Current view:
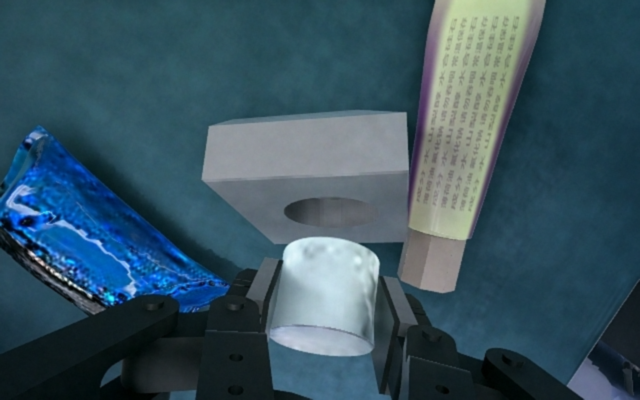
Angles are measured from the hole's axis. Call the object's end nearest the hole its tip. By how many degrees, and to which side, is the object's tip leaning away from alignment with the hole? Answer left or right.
5 degrees, right
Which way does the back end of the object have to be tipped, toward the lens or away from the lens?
Away from the lens
